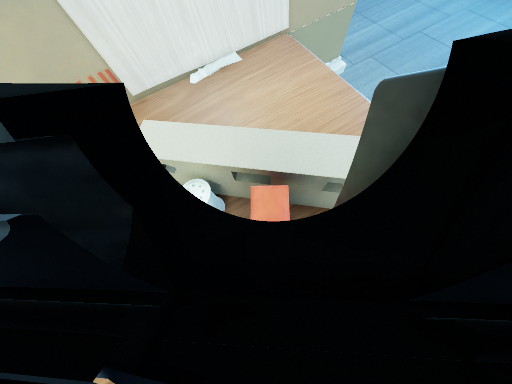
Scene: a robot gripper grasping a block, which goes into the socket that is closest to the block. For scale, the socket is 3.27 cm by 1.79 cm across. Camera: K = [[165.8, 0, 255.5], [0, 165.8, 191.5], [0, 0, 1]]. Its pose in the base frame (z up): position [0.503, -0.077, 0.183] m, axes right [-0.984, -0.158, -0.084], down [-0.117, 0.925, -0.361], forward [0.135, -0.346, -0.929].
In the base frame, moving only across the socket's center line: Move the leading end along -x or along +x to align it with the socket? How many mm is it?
+x, 16.3 mm
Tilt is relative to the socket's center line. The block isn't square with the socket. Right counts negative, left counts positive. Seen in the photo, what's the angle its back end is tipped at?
-9.7°
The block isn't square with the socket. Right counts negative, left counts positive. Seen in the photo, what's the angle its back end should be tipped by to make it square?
9.7°
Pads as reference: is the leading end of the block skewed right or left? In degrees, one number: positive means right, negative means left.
0.8
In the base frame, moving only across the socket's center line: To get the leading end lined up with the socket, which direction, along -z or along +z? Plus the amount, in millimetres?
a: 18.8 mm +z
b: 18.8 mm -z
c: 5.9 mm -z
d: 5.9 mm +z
c
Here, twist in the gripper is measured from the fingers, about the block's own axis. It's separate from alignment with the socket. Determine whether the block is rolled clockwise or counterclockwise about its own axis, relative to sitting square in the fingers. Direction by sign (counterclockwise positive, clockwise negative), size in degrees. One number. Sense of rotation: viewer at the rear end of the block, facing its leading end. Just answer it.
-2.3
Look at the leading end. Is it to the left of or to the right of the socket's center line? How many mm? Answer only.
Right, 15.4 mm
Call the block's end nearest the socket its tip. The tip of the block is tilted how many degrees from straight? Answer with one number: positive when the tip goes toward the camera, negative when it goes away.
+10.4°
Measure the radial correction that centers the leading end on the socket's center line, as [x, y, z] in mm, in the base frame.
[16.3, 0.0, -5.9]
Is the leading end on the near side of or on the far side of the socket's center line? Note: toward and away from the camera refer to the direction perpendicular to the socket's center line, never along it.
Near side
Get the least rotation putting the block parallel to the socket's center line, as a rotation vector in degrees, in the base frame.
[11, 0, -8]
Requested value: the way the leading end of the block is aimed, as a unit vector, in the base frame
[0.14, -0.97, 0.20]
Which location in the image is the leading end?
[269, 187]
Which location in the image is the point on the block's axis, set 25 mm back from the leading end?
[269, 219]
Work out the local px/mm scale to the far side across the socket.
0.5
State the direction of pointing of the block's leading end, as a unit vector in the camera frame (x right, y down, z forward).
[-0.01, -0.99, 0.17]
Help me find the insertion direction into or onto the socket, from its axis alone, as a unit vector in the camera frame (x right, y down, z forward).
[0.16, -0.93, 0.35]
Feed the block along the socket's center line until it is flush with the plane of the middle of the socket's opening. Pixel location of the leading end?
[270, 177]
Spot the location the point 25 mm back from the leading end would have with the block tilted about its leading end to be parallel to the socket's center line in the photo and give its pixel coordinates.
[264, 218]
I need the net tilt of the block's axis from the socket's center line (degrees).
14.2°
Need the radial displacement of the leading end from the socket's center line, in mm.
17.3 mm
